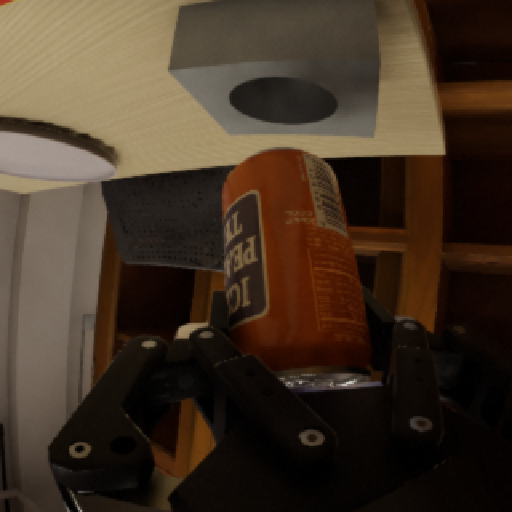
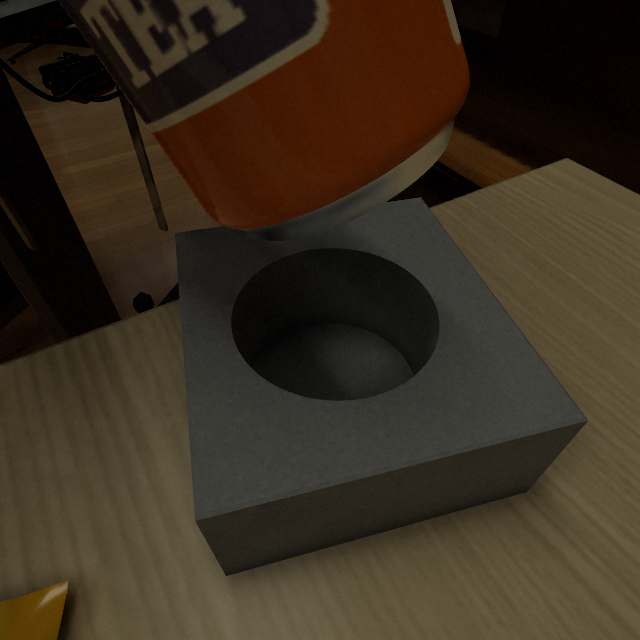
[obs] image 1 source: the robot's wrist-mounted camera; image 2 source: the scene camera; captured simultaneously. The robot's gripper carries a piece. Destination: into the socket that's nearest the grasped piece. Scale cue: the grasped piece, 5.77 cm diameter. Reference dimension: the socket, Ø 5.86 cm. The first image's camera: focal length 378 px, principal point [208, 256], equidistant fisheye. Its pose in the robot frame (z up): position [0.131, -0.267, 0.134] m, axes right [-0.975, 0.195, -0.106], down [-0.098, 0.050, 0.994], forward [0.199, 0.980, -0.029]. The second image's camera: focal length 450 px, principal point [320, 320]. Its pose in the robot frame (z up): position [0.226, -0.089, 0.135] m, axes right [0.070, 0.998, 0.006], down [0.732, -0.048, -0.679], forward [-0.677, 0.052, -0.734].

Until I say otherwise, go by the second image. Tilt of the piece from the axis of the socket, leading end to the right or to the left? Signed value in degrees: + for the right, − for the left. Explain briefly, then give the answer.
Leading end at [345, 176]
30 mm back along its center line: [274, 28]
If it were straight, that would be at [353, 12]
The difference has a component of 80.2 px to the left
At about 5.77 px/mm, that's 80.2 / 5.77 = 13.9 mm
Its tail end leans asin(13.9 / 30) = 28° that way, so its leading end points to the right
So: 28

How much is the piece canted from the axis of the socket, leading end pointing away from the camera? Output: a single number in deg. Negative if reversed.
-8

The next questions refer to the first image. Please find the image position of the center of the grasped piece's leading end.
[278, 178]

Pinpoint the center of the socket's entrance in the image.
[283, 103]

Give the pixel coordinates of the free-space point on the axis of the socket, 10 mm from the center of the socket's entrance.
[282, 120]

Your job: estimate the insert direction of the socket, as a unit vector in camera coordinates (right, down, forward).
[0.11, -0.99, 0.03]

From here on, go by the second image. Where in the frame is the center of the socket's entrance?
[335, 312]

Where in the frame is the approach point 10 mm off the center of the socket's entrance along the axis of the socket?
[336, 286]

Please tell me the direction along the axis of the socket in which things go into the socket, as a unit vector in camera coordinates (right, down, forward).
[-0.01, 0.68, 0.73]

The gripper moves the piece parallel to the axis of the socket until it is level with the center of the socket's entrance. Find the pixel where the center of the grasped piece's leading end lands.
[338, 312]

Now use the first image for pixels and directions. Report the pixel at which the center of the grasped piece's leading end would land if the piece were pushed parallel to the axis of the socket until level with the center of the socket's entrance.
[283, 104]

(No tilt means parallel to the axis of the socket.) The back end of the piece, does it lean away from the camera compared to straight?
No

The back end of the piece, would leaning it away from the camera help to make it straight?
Yes
